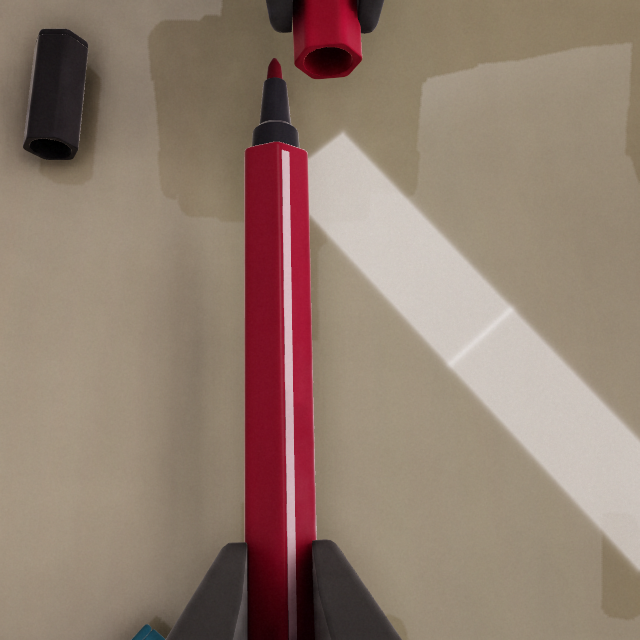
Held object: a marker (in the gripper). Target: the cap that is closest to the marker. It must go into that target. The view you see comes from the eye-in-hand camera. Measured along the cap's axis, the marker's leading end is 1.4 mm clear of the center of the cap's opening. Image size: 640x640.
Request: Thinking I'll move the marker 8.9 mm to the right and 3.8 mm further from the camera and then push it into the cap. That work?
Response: Yes. It's already straight, so go ahead.
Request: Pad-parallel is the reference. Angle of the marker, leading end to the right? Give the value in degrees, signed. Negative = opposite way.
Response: 0
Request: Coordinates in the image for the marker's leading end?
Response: [274, 58]
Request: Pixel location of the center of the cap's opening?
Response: [328, 62]
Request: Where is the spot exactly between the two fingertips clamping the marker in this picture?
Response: [280, 575]
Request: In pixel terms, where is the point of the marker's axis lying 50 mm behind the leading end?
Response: [278, 357]
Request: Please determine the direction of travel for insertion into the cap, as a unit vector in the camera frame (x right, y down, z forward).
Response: [-0.04, -0.97, 0.24]
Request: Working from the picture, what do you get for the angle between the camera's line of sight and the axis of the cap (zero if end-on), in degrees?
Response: 57°
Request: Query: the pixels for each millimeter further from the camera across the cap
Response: 3.4
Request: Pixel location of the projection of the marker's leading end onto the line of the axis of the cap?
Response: [328, 69]
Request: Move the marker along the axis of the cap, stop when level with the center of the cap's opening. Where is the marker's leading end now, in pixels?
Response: [274, 50]
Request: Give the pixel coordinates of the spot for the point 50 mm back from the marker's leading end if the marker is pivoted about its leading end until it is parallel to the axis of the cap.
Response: [282, 356]
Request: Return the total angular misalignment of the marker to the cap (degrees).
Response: 1°
